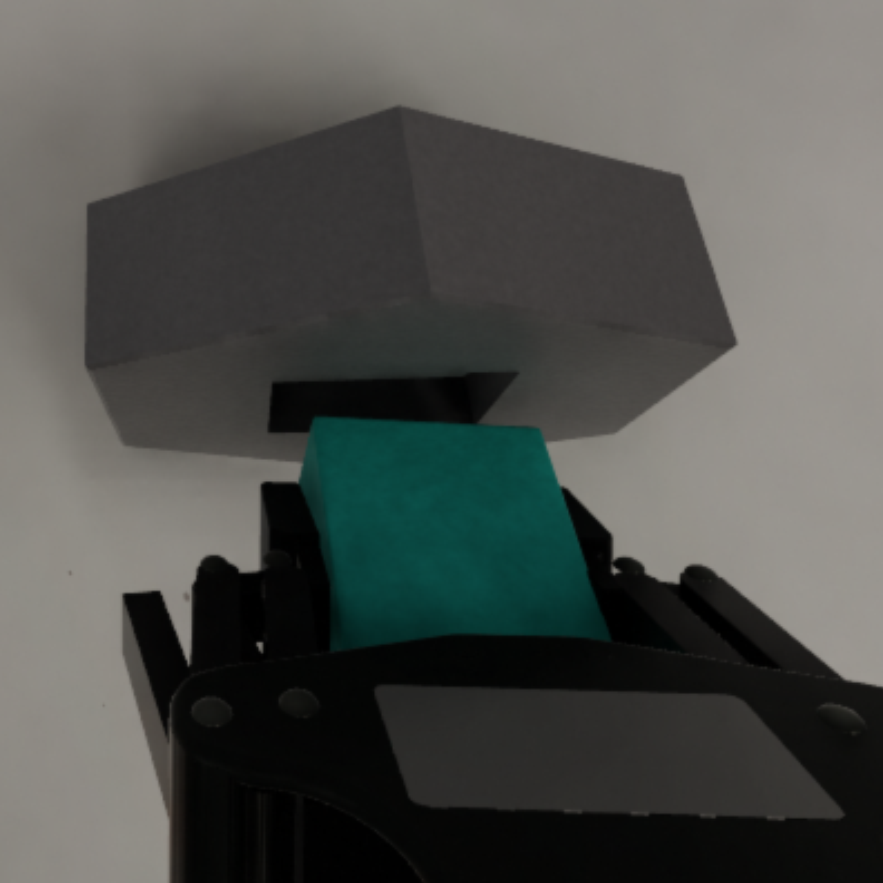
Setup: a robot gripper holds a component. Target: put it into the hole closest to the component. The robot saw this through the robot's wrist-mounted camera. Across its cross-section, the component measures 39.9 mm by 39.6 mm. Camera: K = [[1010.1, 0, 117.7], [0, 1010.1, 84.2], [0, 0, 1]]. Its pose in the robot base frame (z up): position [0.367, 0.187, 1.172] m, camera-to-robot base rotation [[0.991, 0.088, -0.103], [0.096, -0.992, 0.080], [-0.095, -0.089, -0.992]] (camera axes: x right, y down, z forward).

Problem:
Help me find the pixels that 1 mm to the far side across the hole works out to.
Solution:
1.3
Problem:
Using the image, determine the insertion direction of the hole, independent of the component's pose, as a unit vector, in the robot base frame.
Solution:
[-0.13, 0.89, -0.44]
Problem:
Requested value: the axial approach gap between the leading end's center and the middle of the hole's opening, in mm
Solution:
12.3 mm
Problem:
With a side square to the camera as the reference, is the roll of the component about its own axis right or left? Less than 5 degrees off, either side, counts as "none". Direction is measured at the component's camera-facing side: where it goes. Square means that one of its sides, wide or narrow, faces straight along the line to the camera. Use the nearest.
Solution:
Right
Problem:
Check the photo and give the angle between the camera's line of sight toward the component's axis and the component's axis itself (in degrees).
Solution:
58.6 degrees
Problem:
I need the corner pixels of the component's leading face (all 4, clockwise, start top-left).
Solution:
(312, 413), (541, 425), (487, 545), (285, 534)
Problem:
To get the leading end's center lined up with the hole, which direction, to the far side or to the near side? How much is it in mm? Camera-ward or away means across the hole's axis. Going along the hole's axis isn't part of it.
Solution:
Near side, 9.3 mm
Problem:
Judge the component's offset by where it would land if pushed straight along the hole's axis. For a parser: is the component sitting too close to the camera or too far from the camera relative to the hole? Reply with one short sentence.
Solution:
It is too far from the camera.
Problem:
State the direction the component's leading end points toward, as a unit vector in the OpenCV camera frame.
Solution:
[0.04, -0.60, 0.80]
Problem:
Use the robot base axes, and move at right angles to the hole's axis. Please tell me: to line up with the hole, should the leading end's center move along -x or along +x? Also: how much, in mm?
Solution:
-x, 4.2 mm
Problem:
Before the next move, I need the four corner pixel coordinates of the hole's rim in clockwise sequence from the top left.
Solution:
(272, 378), (520, 371), (473, 427), (267, 433)
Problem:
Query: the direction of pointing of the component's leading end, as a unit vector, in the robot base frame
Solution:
[-0.09, 0.66, -0.75]
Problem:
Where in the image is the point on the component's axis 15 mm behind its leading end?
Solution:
(420, 561)
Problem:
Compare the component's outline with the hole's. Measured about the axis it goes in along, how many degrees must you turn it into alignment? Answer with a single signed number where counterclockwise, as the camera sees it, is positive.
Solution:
+6.8 degrees
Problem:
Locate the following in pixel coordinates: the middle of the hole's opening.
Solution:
(381, 405)
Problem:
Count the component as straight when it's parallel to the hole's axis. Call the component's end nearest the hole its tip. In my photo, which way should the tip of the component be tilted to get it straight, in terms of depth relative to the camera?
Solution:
Toward the camera
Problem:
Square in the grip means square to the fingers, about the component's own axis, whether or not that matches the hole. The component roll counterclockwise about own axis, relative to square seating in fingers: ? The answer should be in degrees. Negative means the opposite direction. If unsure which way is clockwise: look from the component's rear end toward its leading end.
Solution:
-2.4
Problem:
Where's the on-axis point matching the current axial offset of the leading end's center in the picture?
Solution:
(390, 474)
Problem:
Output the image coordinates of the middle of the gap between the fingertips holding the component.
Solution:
(416, 540)
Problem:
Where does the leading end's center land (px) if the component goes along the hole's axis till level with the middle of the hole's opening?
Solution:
(395, 416)
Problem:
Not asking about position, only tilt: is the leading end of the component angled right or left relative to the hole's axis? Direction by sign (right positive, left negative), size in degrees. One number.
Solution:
-2.9
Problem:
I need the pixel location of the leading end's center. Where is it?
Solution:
(405, 483)
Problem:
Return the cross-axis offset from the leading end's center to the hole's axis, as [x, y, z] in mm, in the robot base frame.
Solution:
[-4.2, 3.3, 7.9]
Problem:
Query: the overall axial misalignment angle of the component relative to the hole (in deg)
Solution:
22.0 degrees
